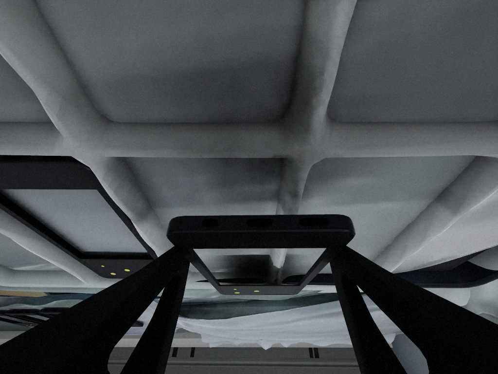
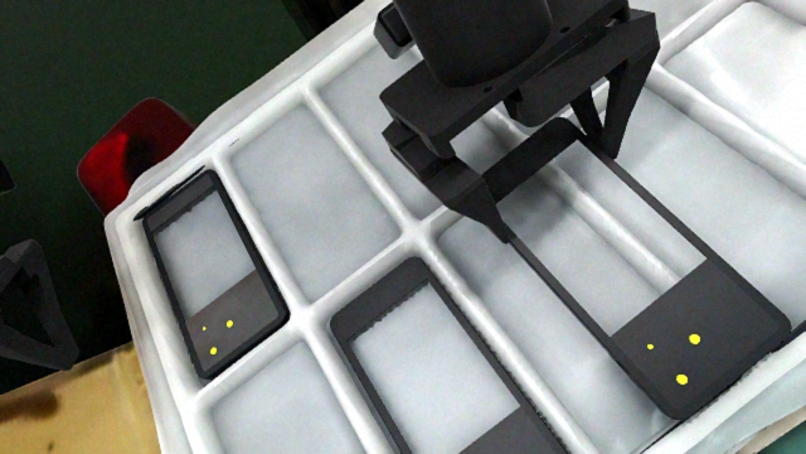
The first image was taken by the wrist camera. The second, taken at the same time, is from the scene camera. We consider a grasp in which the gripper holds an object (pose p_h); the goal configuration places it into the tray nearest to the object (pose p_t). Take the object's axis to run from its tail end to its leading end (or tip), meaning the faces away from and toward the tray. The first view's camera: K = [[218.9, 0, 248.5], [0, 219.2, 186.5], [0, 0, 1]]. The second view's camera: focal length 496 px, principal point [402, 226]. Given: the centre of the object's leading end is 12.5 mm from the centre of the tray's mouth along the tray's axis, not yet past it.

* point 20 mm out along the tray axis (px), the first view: [214, 276]

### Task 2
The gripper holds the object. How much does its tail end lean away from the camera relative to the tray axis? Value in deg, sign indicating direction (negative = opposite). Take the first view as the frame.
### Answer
7

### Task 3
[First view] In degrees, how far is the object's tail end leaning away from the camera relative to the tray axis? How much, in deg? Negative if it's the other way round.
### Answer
7
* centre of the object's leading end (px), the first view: [258, 267]
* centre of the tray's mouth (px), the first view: [217, 248]
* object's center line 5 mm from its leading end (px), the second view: [611, 251]
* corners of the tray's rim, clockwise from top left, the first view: [86, 157], [301, 156], [273, 286], [183, 285]

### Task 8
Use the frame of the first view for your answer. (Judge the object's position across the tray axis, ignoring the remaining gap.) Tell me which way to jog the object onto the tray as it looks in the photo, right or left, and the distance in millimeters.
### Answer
Left, 30 millimeters
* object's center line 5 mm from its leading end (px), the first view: [259, 274]
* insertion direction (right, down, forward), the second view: [0.30, 0.40, 0.87]
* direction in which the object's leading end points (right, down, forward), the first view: [0.01, -0.83, 0.56]
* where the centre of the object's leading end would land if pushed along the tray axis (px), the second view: [608, 261]

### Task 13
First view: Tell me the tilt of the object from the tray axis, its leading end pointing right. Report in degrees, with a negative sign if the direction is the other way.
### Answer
-1
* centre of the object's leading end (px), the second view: [610, 254]

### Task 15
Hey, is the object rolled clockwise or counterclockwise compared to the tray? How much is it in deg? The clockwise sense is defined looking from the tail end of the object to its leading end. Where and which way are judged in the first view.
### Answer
1° counterclockwise
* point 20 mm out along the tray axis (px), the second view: [563, 278]
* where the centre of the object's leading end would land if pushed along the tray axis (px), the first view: [258, 250]
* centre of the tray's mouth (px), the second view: [563, 289]
